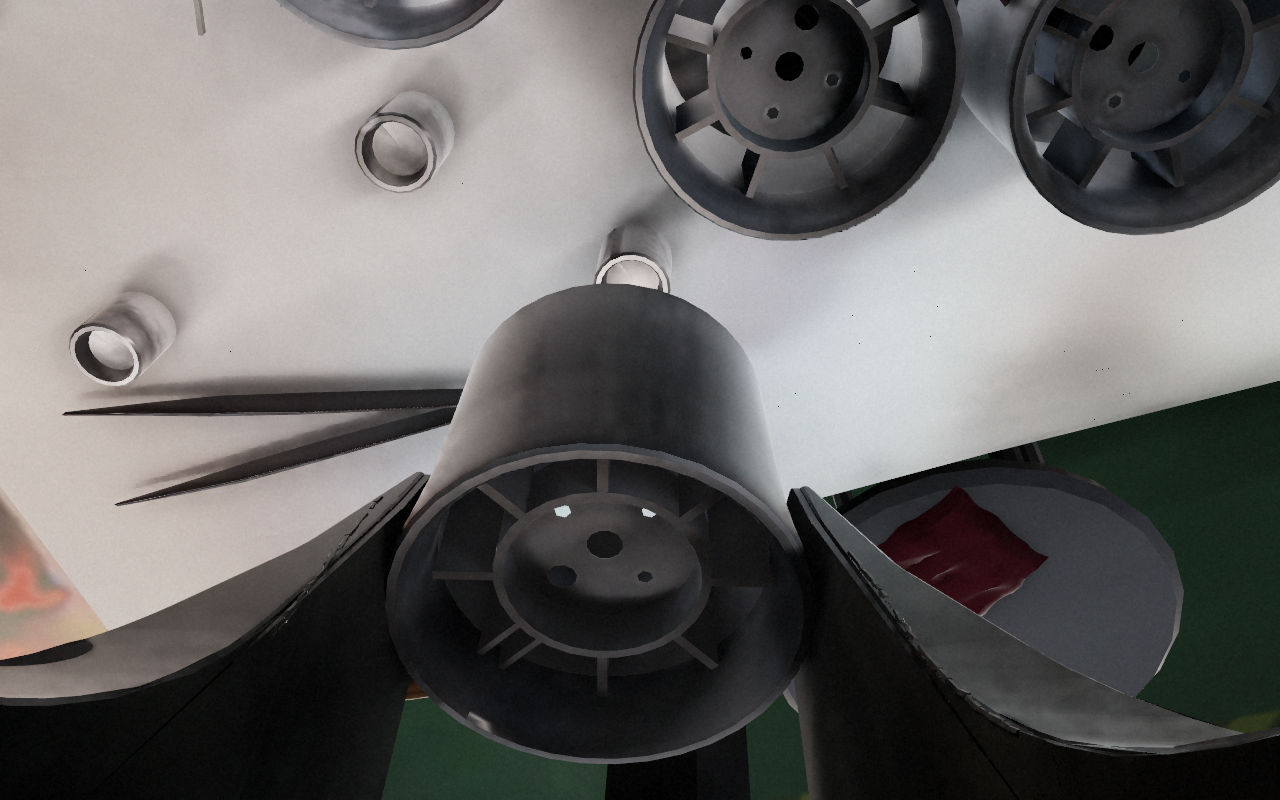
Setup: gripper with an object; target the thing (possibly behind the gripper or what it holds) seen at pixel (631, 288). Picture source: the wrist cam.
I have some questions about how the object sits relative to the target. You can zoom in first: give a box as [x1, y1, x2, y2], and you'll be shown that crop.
[430, 140, 970, 680]
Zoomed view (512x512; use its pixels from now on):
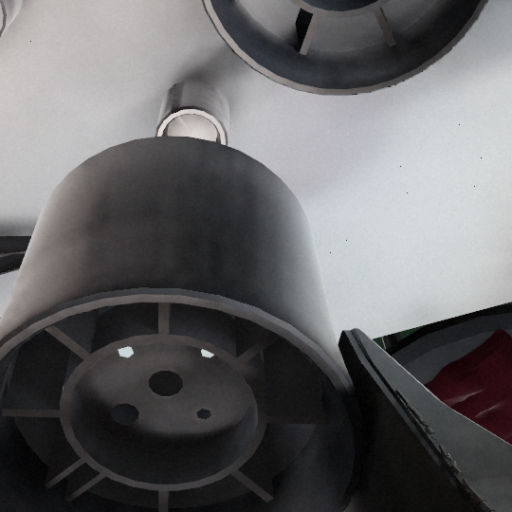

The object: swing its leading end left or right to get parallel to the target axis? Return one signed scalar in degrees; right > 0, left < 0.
2

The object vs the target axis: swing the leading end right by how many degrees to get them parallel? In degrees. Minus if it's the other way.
2

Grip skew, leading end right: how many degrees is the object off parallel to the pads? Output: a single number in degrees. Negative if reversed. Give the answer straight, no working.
-1

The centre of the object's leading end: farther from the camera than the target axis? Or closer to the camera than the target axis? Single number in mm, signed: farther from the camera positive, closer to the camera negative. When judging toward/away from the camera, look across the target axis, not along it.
-1.9

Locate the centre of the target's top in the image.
(190, 140)

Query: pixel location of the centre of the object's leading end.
(173, 263)

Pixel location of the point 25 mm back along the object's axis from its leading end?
(168, 347)

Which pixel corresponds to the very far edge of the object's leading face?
(160, 372)

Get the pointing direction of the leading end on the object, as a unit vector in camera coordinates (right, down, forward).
[0.01, -0.52, 0.85]

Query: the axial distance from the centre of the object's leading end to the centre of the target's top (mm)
59.3

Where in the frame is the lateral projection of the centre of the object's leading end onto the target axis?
(174, 272)

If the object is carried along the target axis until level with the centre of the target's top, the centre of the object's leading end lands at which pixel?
(190, 133)
